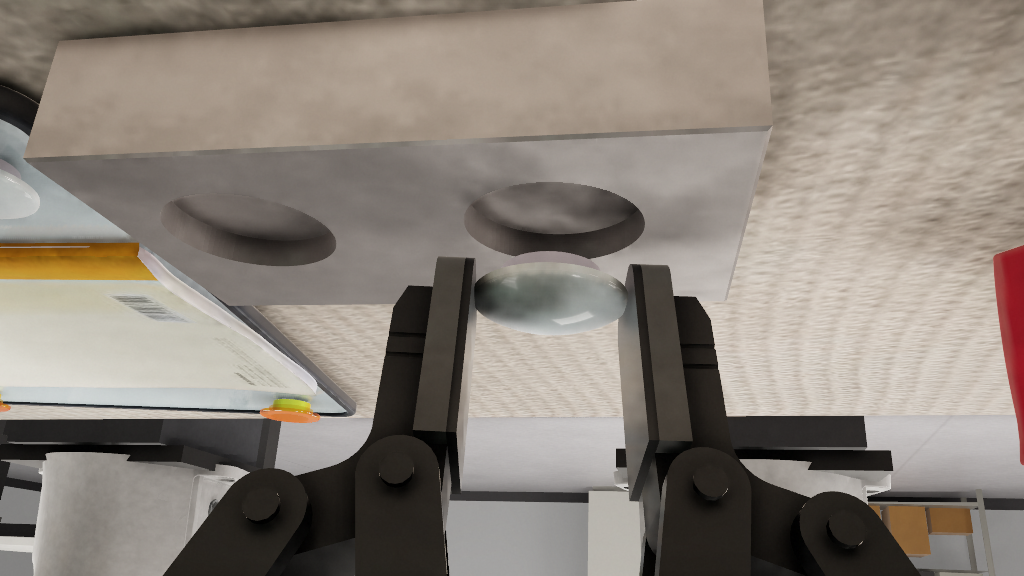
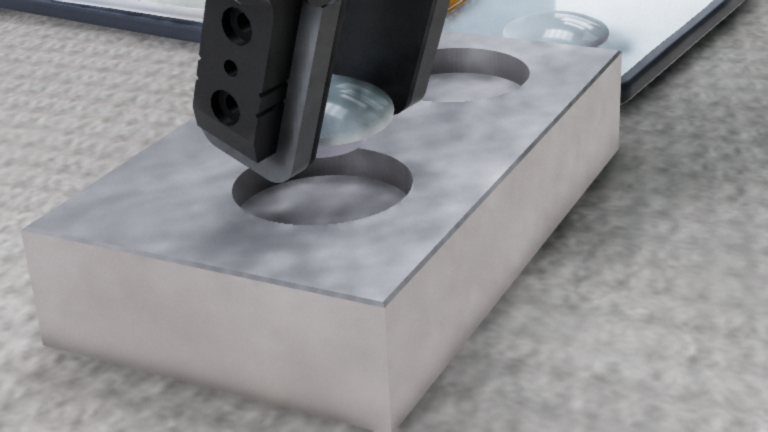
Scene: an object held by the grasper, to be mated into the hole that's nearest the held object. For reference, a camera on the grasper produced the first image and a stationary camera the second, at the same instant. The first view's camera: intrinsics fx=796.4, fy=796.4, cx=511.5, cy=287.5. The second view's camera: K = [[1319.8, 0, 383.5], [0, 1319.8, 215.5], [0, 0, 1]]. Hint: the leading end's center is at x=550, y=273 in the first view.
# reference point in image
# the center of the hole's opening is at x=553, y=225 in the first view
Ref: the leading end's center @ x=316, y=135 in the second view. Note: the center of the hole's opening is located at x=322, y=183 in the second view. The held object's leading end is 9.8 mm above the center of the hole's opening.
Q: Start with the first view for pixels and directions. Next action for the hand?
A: Swing the object's rear end 3° away from the viewer, pivoting on its leading end. Then slide it straight in.
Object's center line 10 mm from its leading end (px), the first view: x=549, y=322
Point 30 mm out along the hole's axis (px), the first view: x=548, y=375
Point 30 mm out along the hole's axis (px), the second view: x=311, y=36
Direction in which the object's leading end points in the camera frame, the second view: [0.00, 0.88, 0.48]
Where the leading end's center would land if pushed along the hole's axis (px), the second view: x=320, y=182
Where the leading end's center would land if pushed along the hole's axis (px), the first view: x=552, y=227
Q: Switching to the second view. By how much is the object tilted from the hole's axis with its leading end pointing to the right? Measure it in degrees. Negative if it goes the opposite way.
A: -2
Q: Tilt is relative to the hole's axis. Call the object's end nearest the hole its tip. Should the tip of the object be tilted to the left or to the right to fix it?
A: The tip should be tilted to the right.
